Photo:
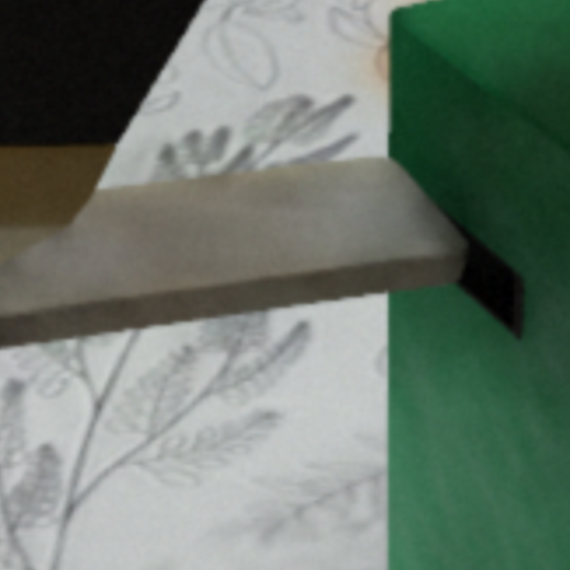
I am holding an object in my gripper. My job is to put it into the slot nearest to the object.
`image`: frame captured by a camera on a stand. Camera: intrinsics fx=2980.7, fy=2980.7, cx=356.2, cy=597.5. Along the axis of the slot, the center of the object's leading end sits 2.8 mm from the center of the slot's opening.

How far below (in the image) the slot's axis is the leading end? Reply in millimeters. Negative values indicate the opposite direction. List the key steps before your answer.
Leading end at (430,215), slot at (462,258)
Gap along the axis ≈ 2.8 mm
Pushed straight in, it lands at (462,207)
Its miss has a component of 49.2 px up in the image
Scale that way ≈ 12.93 px/mm
Offset = 49.2 / 12.93 = 3.8 mm
Answer: -3.8
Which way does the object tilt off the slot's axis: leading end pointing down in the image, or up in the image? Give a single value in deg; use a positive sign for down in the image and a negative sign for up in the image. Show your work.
Leading end at (430,215)
30 mm back along its center line: (78,262)
If it were straight, that would be at (74,312)
The difference has a component of 46.4 px up in the image
At about 13.87 px/mm, that's 46.4 / 13.87 = 3.3 mm
Its tail end leans asin(3.3 / 30) = 6° that way, so its leading end points down in the image
Answer: 6
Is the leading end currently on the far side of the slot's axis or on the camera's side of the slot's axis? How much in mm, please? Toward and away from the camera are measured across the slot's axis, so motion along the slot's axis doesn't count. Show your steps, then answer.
Leading end at (430,215), slot at (462,258)
Gap along the axis ≈ 2.8 mm
Pushed straight in, it lands at (462,207)
Its miss has a component of 13.1 px towards the camera
Scale that way ≈ 5.77 px/mm
Offset = 13.1 / 5.77 = 2.3 mm
Answer: camera's side, 2.3 mm
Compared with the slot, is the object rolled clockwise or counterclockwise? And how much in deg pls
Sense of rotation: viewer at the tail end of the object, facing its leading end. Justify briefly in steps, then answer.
Across its leading end, its midline runs from (426,232) to (434,199)
Matched to the slot, that would run from (428,233) to (433,198)
So it's rolled about 9° clockwise
Answer: clockwise, 9°
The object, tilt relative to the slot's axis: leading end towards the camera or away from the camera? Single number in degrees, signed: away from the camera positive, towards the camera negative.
5
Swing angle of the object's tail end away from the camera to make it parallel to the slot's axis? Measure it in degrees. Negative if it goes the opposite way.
5
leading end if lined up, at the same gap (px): (431,267)
